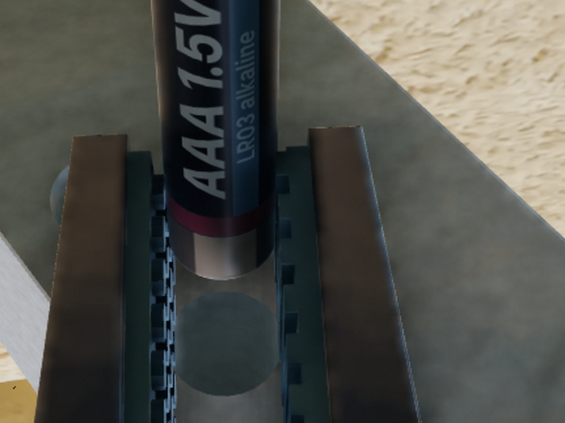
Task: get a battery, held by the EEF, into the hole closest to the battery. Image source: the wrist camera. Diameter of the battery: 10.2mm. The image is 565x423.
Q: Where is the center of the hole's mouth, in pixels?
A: (224, 342)
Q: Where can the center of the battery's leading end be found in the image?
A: (222, 246)
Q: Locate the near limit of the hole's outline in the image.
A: (226, 396)
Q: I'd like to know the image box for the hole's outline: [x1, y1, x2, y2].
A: [167, 291, 282, 396]
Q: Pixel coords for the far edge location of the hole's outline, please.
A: (222, 291)
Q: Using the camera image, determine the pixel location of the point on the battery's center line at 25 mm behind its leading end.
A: (217, 58)
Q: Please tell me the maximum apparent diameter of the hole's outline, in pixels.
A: 115 px
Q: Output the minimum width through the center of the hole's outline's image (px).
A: 104 px
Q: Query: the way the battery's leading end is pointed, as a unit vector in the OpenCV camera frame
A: [0.00, 0.73, 0.68]
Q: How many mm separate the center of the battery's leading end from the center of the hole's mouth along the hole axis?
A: 19 mm
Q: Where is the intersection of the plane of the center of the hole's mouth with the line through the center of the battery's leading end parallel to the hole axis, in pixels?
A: (226, 341)
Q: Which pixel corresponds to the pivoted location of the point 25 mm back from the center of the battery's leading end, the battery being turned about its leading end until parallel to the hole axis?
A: (216, 83)
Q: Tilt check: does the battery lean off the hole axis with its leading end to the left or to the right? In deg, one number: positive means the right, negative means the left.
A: 0
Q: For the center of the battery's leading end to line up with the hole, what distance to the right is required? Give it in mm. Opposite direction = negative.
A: 0
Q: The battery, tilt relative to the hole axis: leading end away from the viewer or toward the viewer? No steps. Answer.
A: Toward
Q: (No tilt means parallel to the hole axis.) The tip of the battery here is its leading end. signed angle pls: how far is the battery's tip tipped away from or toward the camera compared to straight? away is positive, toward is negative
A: -6°
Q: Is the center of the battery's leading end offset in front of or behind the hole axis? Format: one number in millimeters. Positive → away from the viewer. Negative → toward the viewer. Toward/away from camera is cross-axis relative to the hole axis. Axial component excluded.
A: 0
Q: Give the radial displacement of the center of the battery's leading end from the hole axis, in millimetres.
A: 0 mm
